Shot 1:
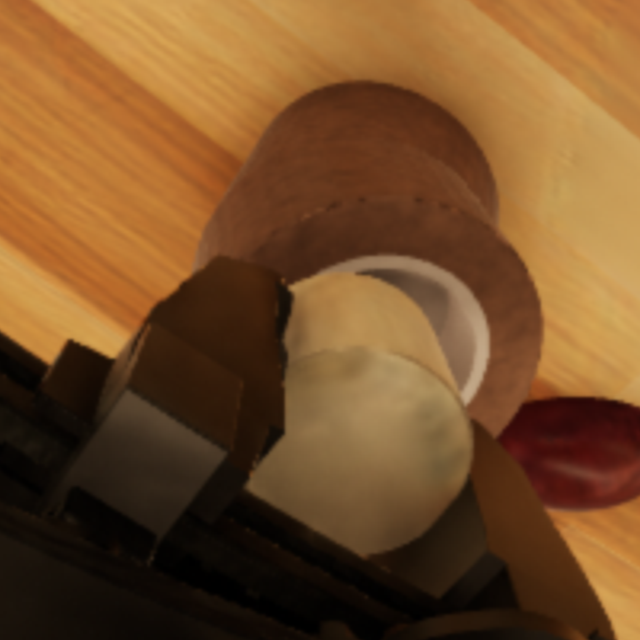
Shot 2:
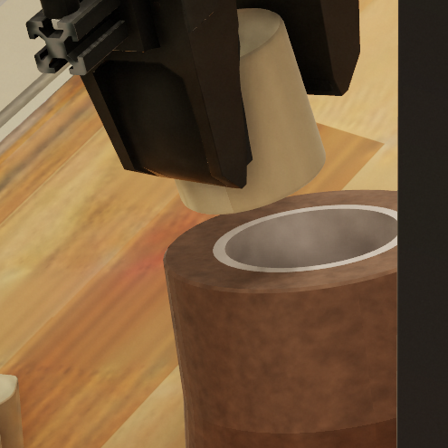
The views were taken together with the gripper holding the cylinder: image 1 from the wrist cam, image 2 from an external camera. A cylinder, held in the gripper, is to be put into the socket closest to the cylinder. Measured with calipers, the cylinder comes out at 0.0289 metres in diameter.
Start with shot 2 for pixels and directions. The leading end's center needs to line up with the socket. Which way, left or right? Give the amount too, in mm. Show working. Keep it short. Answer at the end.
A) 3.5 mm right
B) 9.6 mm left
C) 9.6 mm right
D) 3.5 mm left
Leading end at [254, 179], socket at [312, 237]
Gap along the axis ≈ 16.0 mm
Pushed straight in, it lands at [265, 258]
Its miss has a component of 49.4 px left
Scale that way ≈ 5.17 px/mm
Offset = 49.4 / 5.17 = 9.6 mm
So: C
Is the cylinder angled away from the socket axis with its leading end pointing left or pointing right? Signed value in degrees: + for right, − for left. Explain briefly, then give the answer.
Leading end at [254, 179]
10 mm back along its center line: [239, 133]
If it were straight, that would be at [247, 129]
The difference has a component of 8.6 px left
At about 5.27 px/mm, that's 8.6 / 5.27 = 1.6 mm
Its back end leans asin(1.6 / 10) = 9° that way, so its leading end points right
So: 9
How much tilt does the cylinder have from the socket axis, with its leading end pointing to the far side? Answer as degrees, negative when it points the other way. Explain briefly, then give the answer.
If it were straight, the cylinder would be seen about 73° from end-on
It's seen about 67° from end-on
Its back end leans 73 - 67 = 6° to the near side, so its leading end points to the far side
So: 6
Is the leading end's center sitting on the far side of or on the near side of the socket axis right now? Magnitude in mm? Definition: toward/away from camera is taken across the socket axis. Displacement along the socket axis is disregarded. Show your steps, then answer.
Shot 2: leading end at [254, 179], socket at [312, 237]
Shot 1: leading end at [339, 365], socket at [375, 361]
Let g be the gap along the axis, d the offset away from shot 2's camera, and s the offset to the right in shot 2
s ≈ -9.6 mm
In shot 2 it looks 12.4 mm out along the axis: 0.95 g + 0.31 d = 12.4
In shot 1 it looks -5.0 mm across the axis (right is positive): 0.94 d - 0.35 s = -5.0
Solving: g = 16.0 mm, d = -8.9 mm
So: Near side, 8.9 mm
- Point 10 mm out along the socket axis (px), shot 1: [387, 394]
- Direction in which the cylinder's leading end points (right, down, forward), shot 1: [-0.07, -0.15, 0.99]
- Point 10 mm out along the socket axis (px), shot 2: [306, 189]
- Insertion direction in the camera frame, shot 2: [0.13, 0.94, 0.33]
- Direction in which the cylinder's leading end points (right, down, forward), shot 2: [0.28, 0.86, 0.42]
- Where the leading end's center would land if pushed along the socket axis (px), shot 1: [324, 312]
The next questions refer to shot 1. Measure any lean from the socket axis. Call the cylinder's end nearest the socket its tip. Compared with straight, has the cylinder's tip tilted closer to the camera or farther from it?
Farther from the camera.
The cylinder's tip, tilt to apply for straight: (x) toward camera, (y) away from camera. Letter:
x
